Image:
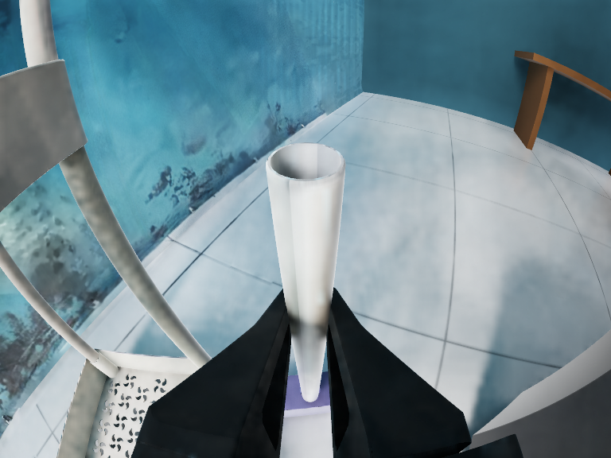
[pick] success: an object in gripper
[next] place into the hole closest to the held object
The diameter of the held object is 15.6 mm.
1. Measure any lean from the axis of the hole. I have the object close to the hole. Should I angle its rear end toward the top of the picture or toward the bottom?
Top
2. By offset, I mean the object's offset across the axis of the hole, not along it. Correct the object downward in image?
No
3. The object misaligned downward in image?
Yes
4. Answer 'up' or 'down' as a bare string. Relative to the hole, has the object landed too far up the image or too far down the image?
down
